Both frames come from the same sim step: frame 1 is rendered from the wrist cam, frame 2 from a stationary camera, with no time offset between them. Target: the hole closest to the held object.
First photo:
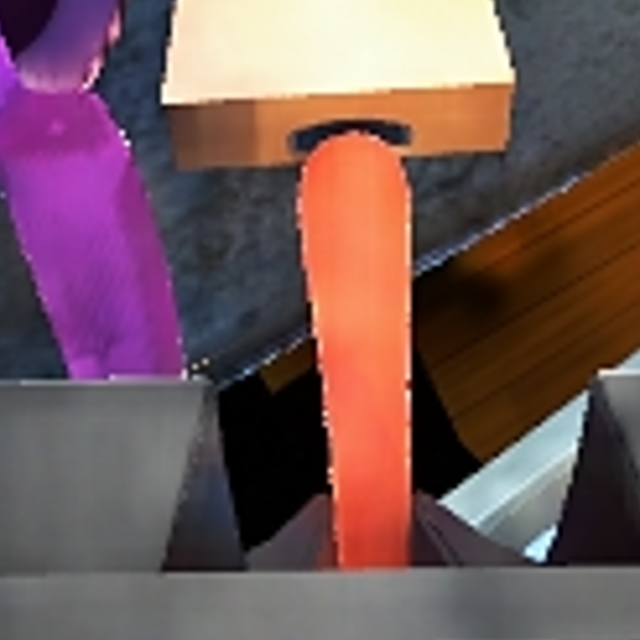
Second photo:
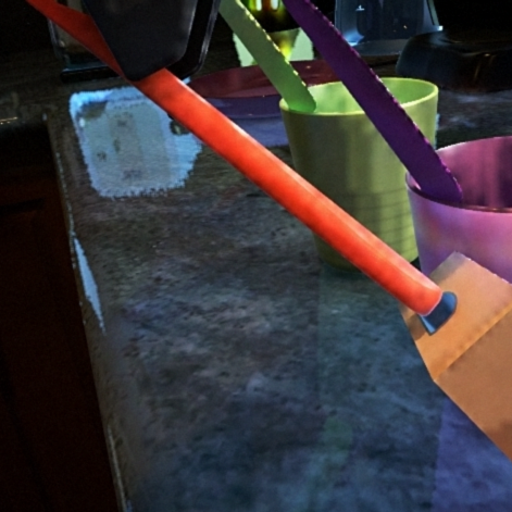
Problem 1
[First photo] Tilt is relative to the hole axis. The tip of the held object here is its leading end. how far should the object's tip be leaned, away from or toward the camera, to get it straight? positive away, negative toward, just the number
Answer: +8°
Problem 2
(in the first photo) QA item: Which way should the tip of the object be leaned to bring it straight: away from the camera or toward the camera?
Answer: The tip should be leaned 8° away from the camera.
